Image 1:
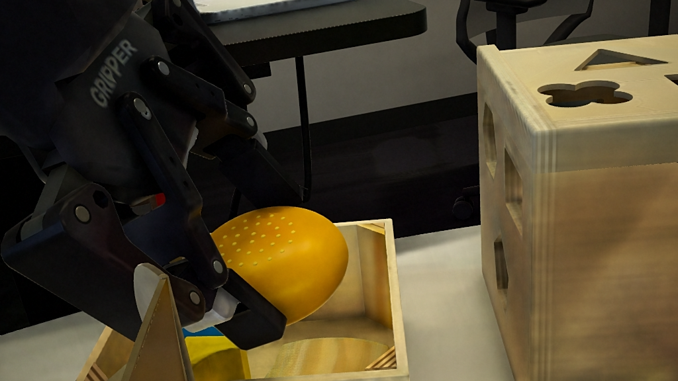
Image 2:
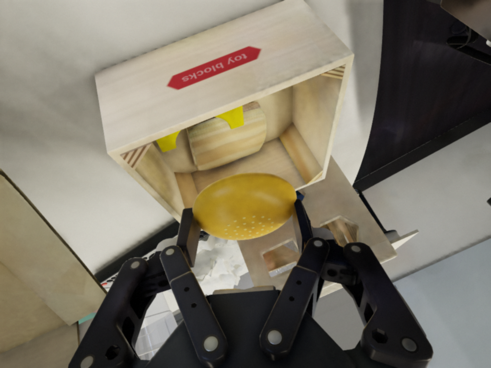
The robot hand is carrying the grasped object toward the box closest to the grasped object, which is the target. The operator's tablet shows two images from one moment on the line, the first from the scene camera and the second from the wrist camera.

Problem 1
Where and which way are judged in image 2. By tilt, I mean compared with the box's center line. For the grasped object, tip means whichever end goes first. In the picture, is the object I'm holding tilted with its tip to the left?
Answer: No
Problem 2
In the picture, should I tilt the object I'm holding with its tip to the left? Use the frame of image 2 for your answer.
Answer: Yes
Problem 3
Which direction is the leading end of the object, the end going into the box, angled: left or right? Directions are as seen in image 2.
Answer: right
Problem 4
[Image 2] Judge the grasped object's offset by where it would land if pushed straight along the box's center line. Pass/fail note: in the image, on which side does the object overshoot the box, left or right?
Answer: Left
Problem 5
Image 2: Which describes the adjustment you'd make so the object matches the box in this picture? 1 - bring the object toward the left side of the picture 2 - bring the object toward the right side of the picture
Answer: 2
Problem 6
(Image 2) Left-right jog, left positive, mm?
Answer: -13.0 mm
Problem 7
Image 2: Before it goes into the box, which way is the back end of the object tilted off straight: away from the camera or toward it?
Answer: The back end is tilted 6° toward the camera.
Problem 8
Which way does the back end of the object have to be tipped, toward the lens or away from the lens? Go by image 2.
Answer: Away from the lens
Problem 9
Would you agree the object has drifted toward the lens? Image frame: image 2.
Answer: No
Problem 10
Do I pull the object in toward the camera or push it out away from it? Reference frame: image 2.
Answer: Pull it in toward the camera, 9.0 mm.
